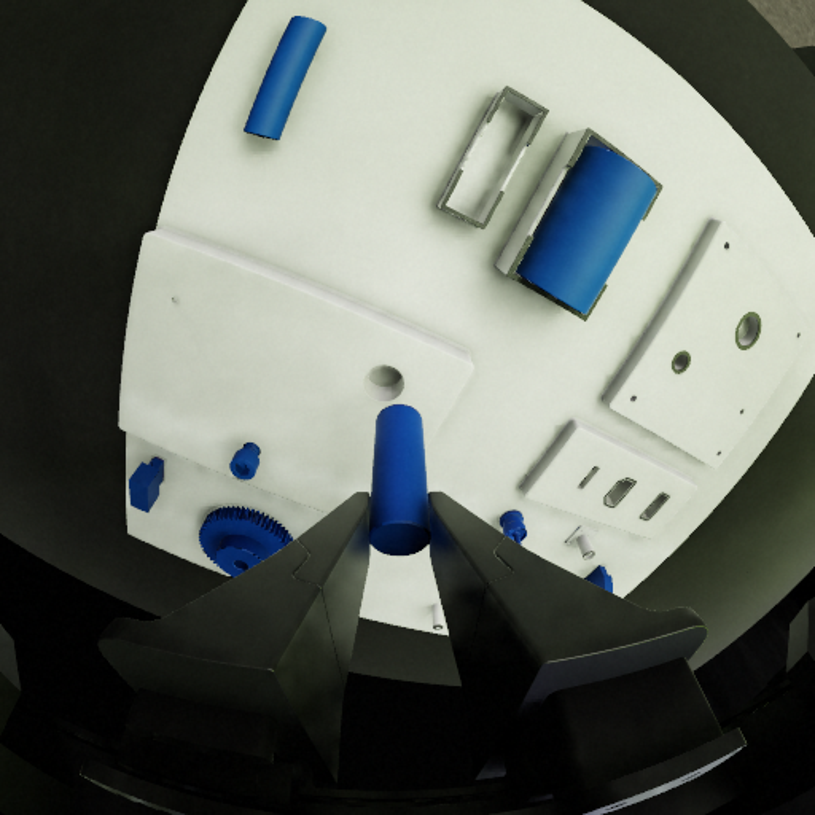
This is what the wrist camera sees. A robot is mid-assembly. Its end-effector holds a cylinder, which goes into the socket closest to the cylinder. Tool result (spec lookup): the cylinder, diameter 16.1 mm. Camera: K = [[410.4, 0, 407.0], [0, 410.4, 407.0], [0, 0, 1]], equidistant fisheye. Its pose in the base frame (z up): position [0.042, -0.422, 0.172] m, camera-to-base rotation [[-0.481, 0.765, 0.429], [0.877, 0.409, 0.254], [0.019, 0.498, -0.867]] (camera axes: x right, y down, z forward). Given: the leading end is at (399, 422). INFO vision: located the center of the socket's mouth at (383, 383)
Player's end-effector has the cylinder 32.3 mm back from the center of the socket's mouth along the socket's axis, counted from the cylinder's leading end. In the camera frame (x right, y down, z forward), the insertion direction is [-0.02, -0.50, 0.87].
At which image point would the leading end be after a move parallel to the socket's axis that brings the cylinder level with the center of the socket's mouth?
(399, 380)
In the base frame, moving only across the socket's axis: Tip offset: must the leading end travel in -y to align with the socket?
yes
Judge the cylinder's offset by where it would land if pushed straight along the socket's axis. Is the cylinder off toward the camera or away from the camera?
toward the camera
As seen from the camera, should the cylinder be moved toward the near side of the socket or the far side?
far
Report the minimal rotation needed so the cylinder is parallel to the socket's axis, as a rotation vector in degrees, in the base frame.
[3, -6, 0]
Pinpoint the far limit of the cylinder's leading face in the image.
(398, 439)
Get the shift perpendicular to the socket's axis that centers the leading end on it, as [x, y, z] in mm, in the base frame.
[4.3, -4.9, 0.0]
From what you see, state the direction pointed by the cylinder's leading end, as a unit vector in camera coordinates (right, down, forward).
[-0.02, -0.59, 0.81]
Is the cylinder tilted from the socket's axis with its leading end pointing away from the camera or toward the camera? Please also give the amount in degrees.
6 deg toward
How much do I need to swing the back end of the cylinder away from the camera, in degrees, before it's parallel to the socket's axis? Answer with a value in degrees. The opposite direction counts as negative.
-6
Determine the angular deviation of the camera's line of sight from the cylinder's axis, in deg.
38
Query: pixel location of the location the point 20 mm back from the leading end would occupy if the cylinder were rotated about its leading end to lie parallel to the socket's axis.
(399, 456)
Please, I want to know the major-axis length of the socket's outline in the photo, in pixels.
41
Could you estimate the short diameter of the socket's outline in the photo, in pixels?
36
